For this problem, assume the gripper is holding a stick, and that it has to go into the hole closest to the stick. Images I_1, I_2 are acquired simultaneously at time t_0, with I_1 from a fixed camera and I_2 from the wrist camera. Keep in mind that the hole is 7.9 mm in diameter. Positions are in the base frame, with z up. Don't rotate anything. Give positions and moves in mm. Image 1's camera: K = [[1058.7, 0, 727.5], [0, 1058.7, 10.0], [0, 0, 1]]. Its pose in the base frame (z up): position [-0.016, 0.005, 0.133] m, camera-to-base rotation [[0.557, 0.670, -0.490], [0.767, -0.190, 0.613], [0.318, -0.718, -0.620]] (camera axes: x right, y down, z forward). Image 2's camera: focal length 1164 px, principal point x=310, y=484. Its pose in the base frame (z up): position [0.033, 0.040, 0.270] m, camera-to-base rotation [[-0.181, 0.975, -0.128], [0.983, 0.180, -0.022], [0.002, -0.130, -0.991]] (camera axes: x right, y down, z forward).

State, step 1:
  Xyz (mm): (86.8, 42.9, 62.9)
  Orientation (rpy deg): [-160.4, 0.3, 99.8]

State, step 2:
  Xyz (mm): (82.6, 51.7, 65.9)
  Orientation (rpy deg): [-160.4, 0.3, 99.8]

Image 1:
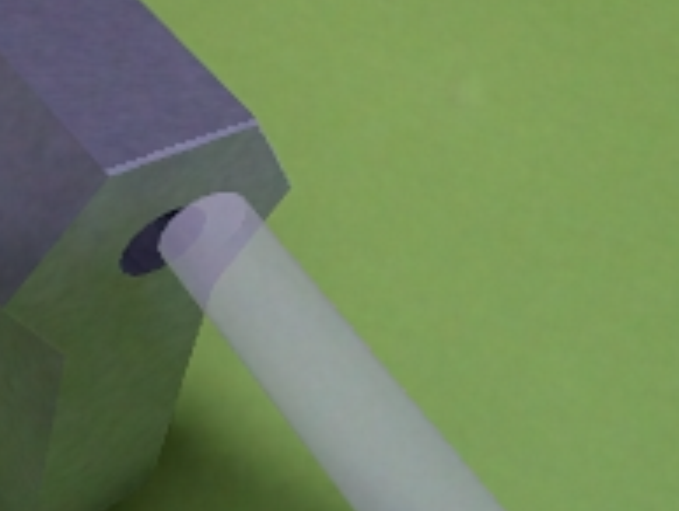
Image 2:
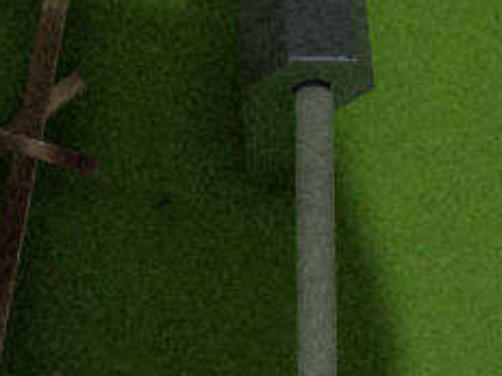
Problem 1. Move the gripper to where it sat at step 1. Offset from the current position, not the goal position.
(4.2, -8.8, -3.0)

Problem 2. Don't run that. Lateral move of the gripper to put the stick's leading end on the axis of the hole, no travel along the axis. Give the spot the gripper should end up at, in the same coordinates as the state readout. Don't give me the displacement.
(82.6, 51.7, 57.5)

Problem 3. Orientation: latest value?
[-160.4, 0.3, 99.8]
